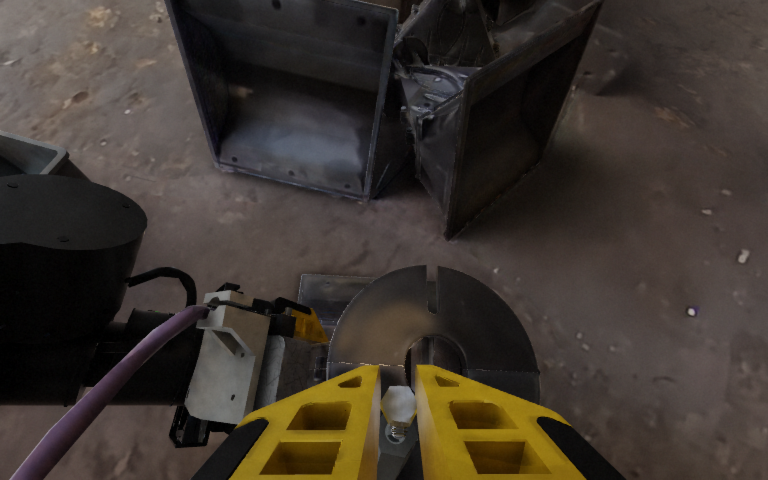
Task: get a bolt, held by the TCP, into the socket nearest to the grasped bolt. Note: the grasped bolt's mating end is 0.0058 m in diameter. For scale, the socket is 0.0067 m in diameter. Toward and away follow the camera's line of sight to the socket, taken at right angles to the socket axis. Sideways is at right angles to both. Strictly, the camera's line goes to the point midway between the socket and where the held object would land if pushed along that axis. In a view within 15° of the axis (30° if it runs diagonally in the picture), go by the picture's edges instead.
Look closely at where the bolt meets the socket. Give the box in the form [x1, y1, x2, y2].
[360, 380, 460, 480]
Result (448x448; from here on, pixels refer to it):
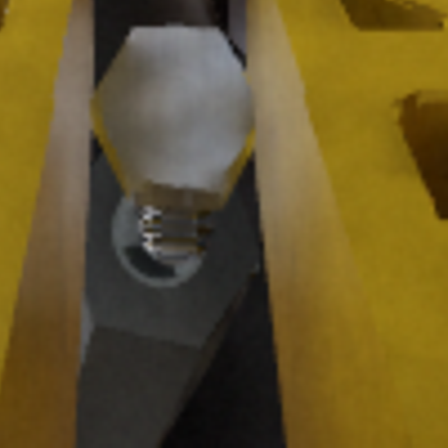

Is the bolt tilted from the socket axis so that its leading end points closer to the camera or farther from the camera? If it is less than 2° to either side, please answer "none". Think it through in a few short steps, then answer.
If it were straight, the bolt would be seen about 19° from end-on
It's seen about 16° from end-on
Its rear end leans 19 - 16 = 3° closer to the camera, so its leading end points farther from the camera
Final answer: farther

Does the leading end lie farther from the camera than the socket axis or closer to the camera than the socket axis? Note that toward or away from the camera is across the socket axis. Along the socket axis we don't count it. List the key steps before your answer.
Leading end at (174, 224), socket at (160, 232)
Gap along the axis ≈ 8.2 mm
Pushed straight in, it lands at (162, 259)
Its miss has a component of 23.3 px closer to the camera
Scale that way ≈ 13.56 px/mm
Offset = 23.3 / 13.56 = 1.7 mm
Final answer: closer

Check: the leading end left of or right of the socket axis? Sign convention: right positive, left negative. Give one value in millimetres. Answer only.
0.9

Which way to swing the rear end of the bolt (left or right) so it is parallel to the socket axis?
right

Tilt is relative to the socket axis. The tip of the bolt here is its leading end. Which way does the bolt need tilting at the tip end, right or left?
Left

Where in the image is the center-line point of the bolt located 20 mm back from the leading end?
(176, 125)

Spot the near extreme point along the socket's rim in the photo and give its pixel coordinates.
(144, 275)

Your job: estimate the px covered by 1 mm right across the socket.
12.8

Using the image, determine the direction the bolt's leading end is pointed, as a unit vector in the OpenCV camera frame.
[0.03, 0.74, 0.67]

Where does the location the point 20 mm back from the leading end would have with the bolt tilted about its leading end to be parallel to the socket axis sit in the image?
(211, 122)

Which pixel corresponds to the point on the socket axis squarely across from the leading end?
(172, 196)
